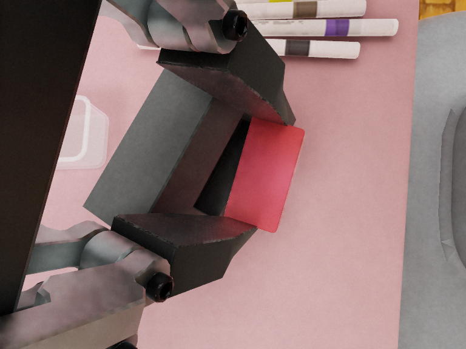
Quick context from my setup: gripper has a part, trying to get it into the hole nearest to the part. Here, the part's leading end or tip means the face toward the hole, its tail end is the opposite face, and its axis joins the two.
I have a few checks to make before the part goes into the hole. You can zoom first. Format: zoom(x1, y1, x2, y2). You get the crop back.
zoom(160, 50, 360, 250)
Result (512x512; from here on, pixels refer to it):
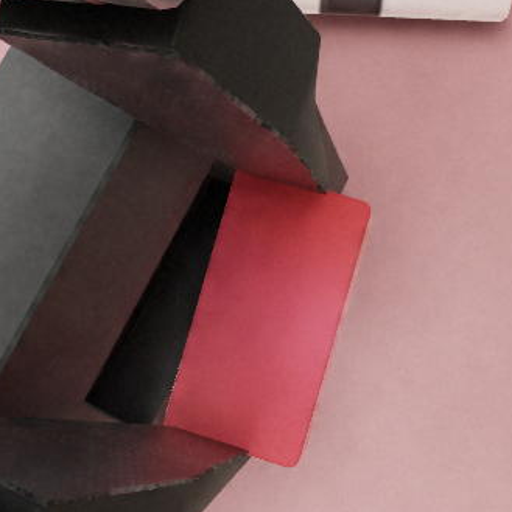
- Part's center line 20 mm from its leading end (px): (336, 335)
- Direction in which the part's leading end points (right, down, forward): [-0.94, -0.27, 0.22]
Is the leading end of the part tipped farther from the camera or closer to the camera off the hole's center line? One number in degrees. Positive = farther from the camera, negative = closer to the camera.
-17
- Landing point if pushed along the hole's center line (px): (185, 289)
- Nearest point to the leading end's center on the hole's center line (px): (207, 302)
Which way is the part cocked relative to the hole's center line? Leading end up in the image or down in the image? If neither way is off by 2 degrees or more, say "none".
Down
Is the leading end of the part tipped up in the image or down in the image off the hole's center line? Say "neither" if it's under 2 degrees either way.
Down
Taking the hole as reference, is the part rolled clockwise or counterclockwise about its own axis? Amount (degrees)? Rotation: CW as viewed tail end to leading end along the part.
Counterclockwise, 13 degrees
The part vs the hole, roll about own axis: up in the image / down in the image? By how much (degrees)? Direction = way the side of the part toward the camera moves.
Down, 13 degrees
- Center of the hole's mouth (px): (184, 292)
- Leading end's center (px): (208, 299)
